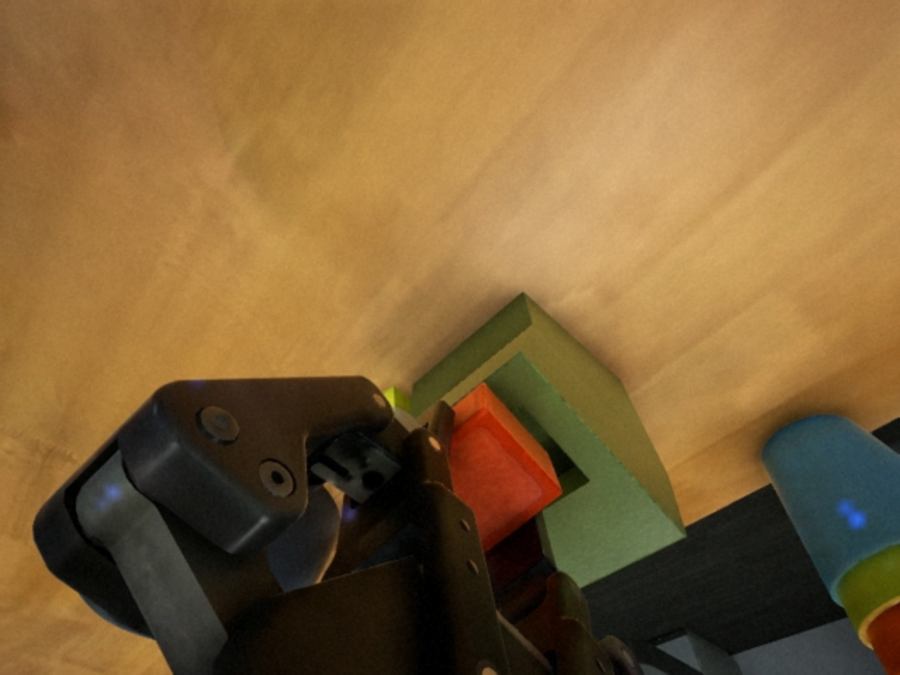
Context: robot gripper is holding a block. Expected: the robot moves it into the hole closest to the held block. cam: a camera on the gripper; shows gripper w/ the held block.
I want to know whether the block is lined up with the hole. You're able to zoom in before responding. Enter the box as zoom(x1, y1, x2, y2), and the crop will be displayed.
zoom(320, 220, 690, 590)
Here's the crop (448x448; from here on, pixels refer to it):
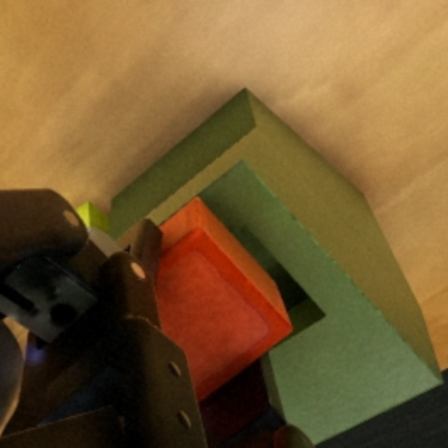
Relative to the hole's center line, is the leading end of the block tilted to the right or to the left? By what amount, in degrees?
left, 12°
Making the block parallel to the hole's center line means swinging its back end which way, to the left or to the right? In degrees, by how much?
left, 12°
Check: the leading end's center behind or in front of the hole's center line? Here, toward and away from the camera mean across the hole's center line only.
in front
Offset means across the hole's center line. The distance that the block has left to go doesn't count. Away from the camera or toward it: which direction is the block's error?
Toward the camera.
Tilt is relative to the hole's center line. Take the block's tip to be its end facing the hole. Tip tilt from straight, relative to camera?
11° away from the camera.
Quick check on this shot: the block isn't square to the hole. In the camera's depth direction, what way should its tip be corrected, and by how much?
Toward the camera, 11°
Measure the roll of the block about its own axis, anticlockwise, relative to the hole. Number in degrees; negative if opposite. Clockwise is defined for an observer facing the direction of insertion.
-1
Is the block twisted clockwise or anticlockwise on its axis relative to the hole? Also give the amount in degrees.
clockwise, 1°
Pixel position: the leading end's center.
(189, 277)
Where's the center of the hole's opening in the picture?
(238, 301)
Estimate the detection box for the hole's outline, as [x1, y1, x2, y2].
[155, 223, 327, 372]
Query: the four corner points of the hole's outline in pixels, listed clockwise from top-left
(155, 287), (244, 223), (327, 316), (232, 372)
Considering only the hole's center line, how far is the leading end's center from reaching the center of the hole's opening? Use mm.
9.7 mm
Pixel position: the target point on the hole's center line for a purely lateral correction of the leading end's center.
(233, 318)
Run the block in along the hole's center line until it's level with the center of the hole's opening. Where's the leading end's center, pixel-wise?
(196, 262)
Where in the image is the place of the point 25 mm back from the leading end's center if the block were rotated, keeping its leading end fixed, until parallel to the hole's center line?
(168, 325)
